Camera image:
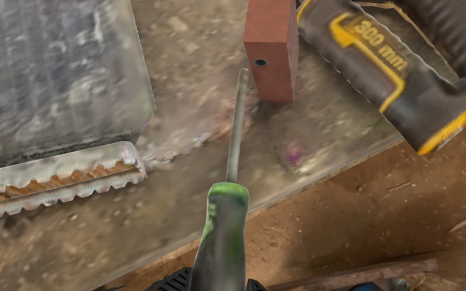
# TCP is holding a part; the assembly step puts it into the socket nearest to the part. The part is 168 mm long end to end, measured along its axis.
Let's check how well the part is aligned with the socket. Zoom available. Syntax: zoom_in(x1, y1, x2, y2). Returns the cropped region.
zoom_in(190, 30, 290, 130)
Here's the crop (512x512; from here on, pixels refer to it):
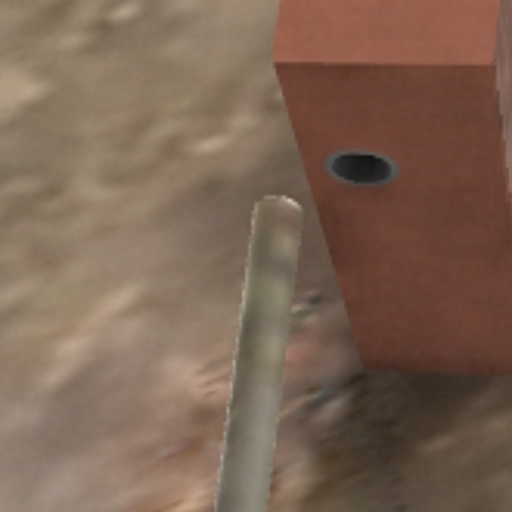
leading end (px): (279, 204)
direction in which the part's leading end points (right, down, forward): [0.14, -0.94, 0.32]
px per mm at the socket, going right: 9.0
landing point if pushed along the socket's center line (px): (282, 184)
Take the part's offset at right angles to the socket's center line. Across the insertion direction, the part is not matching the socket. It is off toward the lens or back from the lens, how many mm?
Back from the lens, 6 mm.
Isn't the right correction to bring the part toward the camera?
Yes
